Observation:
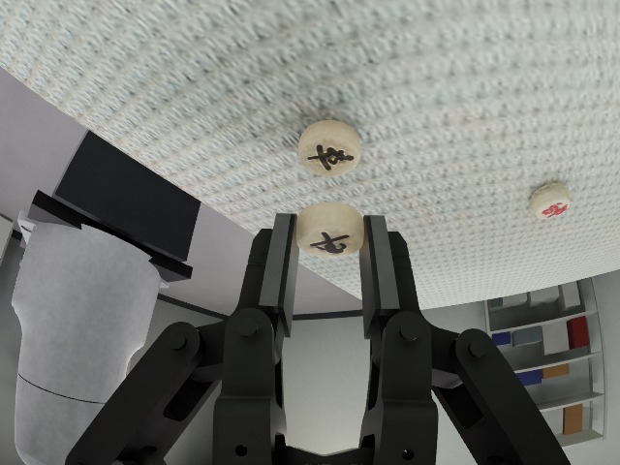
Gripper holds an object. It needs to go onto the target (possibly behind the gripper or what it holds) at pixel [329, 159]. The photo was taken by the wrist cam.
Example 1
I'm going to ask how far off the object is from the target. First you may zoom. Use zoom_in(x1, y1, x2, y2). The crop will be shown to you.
zoom_in(240, 90, 440, 290)
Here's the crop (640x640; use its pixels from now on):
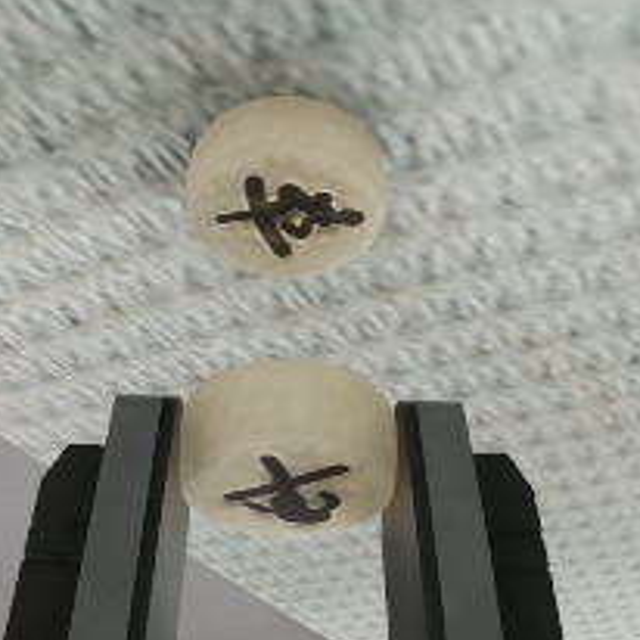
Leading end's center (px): [287, 411]
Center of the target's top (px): [286, 222]
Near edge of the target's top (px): [287, 153]
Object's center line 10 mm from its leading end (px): [286, 490]
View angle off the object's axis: 59 degrees
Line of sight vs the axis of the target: 49 degrees
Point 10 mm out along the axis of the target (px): [284, 288]
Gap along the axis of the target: 22.7 mm
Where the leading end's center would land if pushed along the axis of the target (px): [291, 255]
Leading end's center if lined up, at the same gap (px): [282, 382]
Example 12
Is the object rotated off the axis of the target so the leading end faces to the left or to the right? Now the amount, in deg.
Left, 1 degree
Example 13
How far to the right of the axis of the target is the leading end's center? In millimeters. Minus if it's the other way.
0.7
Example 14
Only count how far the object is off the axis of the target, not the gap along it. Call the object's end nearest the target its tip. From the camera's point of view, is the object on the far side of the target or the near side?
The far side
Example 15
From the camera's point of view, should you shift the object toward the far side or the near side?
The near side
